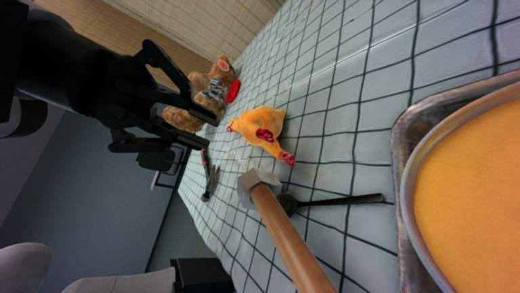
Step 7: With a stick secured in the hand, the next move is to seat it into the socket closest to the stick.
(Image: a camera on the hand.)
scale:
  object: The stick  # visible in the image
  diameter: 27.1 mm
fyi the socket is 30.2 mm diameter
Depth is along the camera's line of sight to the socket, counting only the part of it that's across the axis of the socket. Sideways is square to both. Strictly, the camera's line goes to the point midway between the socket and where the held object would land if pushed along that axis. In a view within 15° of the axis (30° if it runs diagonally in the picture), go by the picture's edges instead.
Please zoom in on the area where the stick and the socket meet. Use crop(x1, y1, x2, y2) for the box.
crop(200, 160, 310, 270)
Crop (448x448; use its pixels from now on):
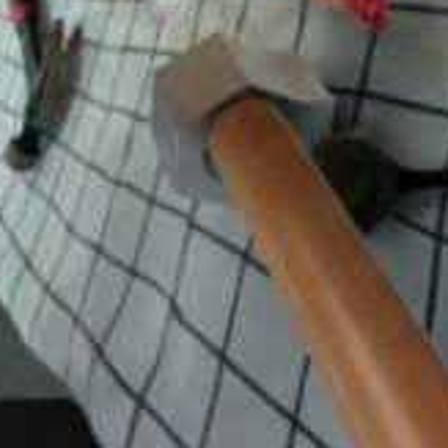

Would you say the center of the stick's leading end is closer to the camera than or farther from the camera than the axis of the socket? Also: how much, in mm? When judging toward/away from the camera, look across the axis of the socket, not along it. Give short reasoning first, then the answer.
Leading end at (244, 131), socket at (243, 149)
Gap along the axis ≈ 4.3 mm
Pushed straight in, it lands at (240, 123)
Its miss has a component of 24.1 px closer to the camera
Scale that way ≈ 2.07 px/mm
Offset = 24.1 / 2.07 = 11.6 mm
Final answer: 11.6 mm closer

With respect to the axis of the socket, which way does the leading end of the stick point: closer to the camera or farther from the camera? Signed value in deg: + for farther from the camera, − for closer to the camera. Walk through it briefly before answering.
If it were straight, the stick would be seen about 45° from end-on
It's seen about 46° from end-on
Its tail end leans 46 - 45 = 1° farther from the camera, so its leading end points closer to the camera
Final answer: -1
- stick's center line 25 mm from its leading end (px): (274, 183)
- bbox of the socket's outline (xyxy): [202, 114, 282, 183]
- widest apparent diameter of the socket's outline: 86 px
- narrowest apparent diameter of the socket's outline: 61 px
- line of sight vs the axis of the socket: 46 degrees
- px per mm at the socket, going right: 2.9
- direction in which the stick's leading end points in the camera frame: [-0.37, -0.41, 0.83]
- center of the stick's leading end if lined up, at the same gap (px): (247, 157)
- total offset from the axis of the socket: 12.2 mm
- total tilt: 1 degree
